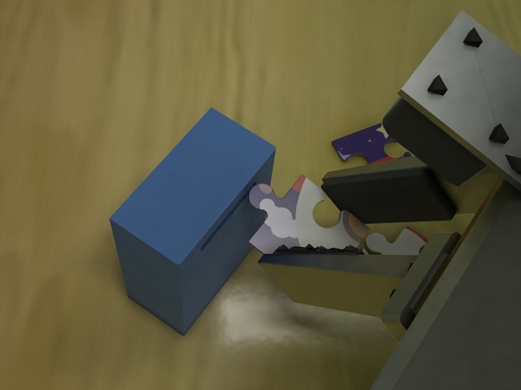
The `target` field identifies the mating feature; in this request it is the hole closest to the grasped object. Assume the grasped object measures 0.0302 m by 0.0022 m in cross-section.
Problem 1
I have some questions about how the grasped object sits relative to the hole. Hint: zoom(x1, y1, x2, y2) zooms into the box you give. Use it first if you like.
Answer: zoom(140, 70, 360, 290)
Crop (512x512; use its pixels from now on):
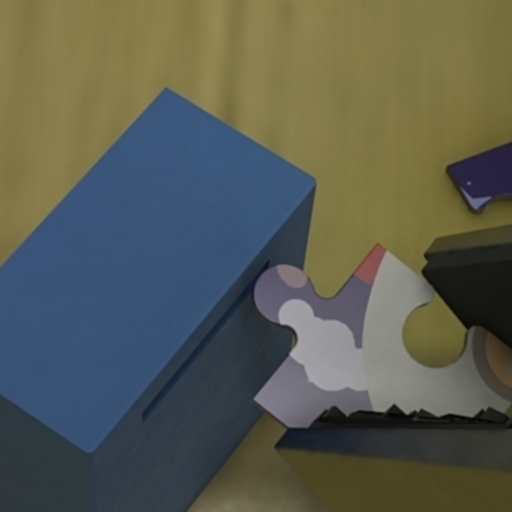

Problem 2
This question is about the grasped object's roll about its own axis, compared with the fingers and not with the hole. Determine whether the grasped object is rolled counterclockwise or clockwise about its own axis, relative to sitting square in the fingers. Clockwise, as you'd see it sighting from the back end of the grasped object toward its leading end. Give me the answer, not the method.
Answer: counterclockwise

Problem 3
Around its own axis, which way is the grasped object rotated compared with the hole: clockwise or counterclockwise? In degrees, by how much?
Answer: counterclockwise, 13°

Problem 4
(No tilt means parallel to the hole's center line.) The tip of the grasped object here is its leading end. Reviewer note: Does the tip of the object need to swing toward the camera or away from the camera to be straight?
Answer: The tip needs to swing 12° away from the camera.

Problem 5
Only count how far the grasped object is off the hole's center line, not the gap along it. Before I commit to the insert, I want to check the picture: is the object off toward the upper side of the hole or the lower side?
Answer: It's off toward the upper side in the picture.

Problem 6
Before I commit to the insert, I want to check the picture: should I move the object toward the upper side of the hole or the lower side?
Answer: Move it toward the lower side in the picture.

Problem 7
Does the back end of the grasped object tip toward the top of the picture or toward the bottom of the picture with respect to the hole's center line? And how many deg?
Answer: down, 6°

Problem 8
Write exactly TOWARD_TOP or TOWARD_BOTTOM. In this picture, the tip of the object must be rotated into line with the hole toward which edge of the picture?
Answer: TOWARD_BOTTOM
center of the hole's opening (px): (207,339)
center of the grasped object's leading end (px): (258,276)
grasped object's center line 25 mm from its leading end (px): (392,382)
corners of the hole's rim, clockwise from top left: (269,258), (268,271), (142,424), (141,413)
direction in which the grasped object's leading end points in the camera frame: [-0.78, -0.62, 0.02]
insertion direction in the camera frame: [-0.82, -0.52, 0.23]
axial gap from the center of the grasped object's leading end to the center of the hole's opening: 1.3 mm
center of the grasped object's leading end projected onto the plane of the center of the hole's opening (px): (251,271)
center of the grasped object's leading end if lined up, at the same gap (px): (214,344)
